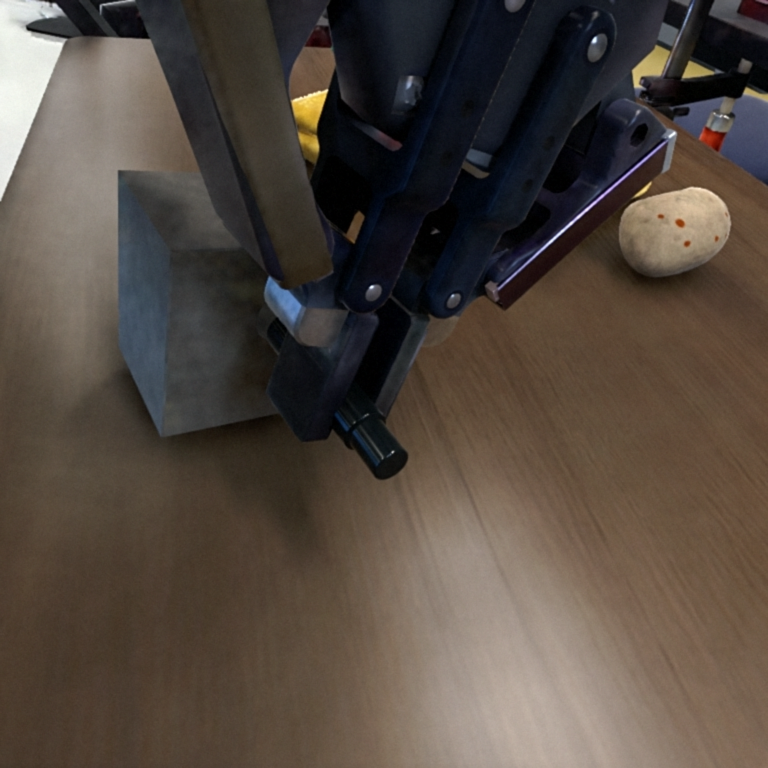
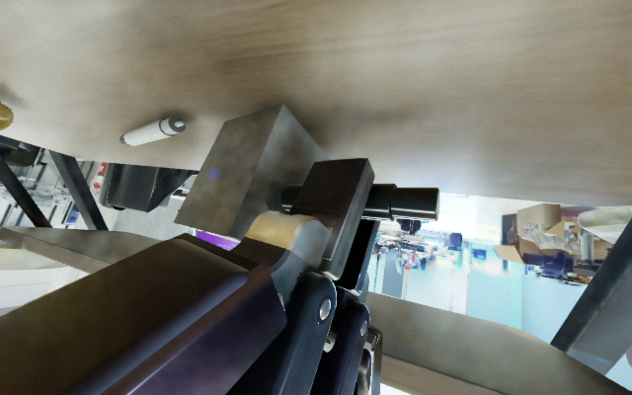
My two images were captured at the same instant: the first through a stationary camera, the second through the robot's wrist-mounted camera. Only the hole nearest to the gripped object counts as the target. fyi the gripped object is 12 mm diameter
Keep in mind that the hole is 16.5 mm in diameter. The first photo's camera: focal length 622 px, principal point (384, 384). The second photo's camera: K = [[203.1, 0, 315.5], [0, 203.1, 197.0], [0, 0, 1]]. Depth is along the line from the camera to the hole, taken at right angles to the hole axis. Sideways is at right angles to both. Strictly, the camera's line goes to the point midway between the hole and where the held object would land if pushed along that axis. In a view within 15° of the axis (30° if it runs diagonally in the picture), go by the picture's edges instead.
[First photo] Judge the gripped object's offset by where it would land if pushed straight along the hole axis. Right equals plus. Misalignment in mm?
-1.4 mm
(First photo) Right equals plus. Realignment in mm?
1.4 mm
